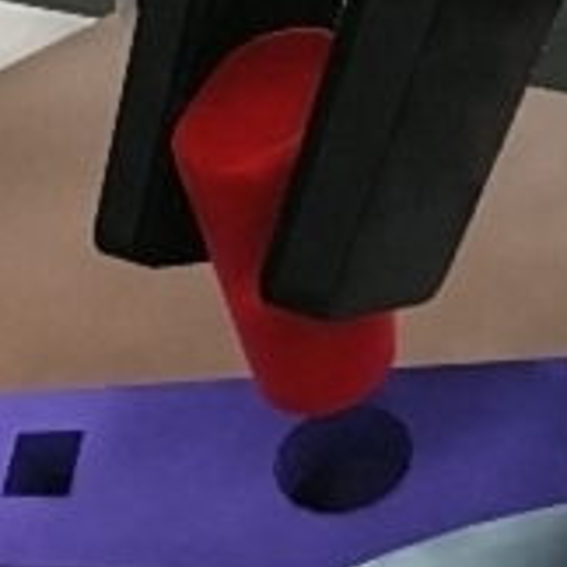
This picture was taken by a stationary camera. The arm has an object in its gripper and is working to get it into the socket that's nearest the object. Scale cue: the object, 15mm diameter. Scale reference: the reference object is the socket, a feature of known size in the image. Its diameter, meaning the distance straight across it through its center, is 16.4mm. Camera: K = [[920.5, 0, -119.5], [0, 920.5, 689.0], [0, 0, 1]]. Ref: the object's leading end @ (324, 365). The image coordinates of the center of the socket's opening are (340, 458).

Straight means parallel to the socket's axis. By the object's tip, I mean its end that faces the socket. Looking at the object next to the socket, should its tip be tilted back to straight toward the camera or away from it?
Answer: Its tip should be tilted back toward the camera.
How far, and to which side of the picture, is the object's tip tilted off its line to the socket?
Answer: 2° to the right
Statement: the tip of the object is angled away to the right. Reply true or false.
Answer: true
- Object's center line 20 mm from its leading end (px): (297, 253)
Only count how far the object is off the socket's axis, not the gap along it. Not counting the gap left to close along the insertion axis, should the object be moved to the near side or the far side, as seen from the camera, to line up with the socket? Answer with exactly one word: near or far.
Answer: near
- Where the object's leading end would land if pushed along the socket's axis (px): (338, 447)
